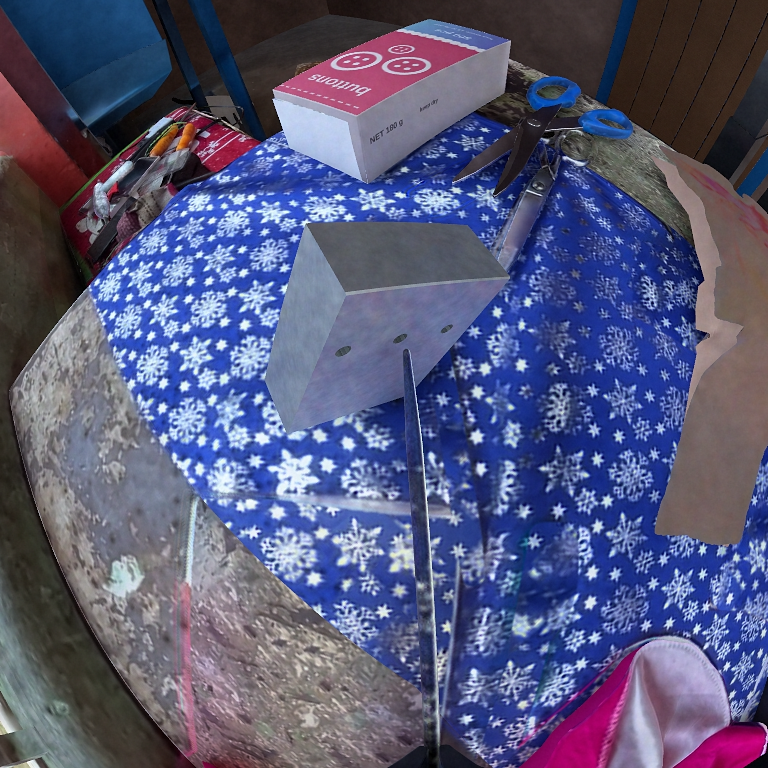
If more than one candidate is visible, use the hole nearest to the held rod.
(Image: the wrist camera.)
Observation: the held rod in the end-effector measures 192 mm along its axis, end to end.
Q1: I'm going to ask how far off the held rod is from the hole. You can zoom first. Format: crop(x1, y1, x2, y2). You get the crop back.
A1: crop(330, 320, 480, 470)
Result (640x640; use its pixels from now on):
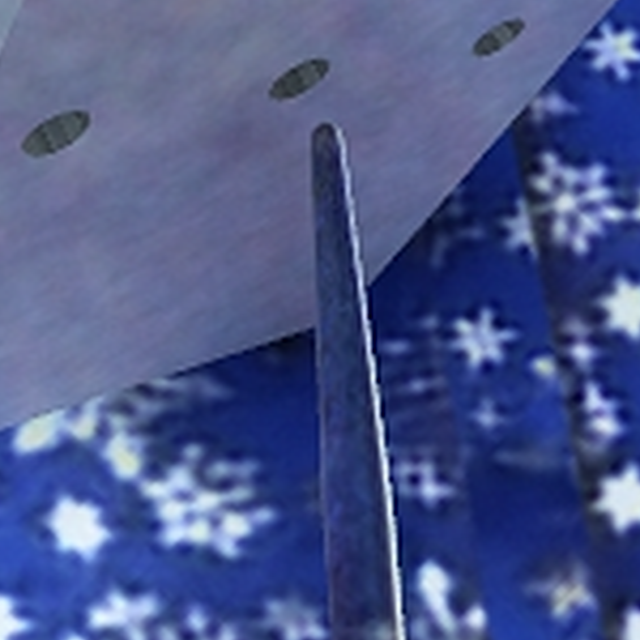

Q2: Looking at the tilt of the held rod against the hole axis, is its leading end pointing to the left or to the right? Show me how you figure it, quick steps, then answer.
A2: Leading end at (324, 120)
30 mm back along its center line: (358, 513)
If it were straight, that would be at (530, 470)
The difference has a component of 167.0 px to the left
At about 14.7 px/mm, that's 167.0 / 14.7 = 11.4 mm
Its rear end leans asin(11.4 / 30) = 22° that way, so its leading end points to the right
So: right

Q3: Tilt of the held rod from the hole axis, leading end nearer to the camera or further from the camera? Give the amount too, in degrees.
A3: 10° further

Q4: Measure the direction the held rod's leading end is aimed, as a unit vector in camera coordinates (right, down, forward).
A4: [-0.05, -0.91, 0.41]

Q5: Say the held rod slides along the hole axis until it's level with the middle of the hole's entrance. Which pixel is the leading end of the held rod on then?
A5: (299, 78)
